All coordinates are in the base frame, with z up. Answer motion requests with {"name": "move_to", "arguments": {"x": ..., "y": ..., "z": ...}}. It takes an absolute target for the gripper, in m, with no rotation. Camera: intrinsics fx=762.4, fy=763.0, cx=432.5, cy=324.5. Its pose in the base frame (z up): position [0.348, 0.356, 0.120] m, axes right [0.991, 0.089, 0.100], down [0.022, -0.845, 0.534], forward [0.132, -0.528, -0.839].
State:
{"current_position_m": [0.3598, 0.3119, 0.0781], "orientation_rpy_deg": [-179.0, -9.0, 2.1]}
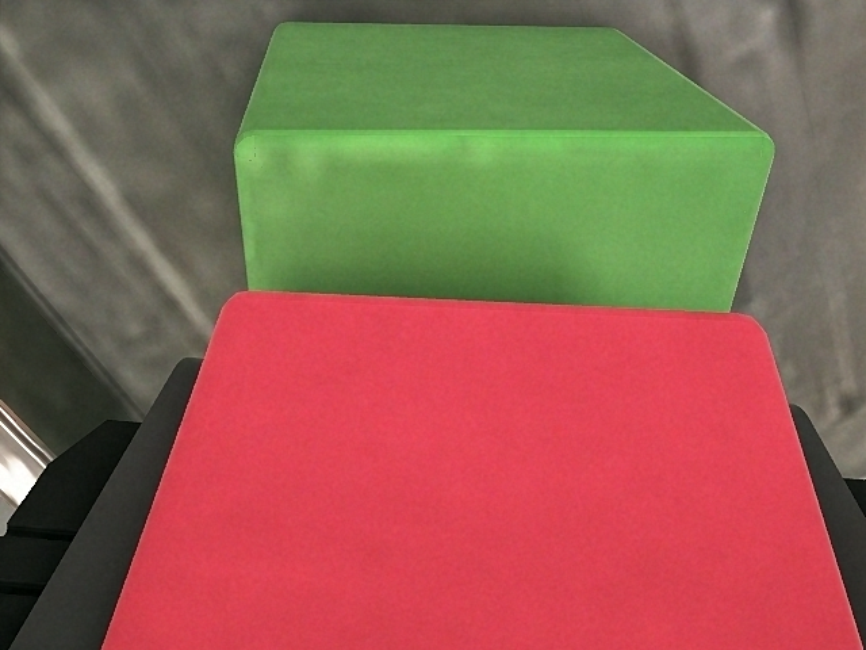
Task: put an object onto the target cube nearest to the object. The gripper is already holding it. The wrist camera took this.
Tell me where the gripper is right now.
[0.3598, 0.3119, 0.0781]
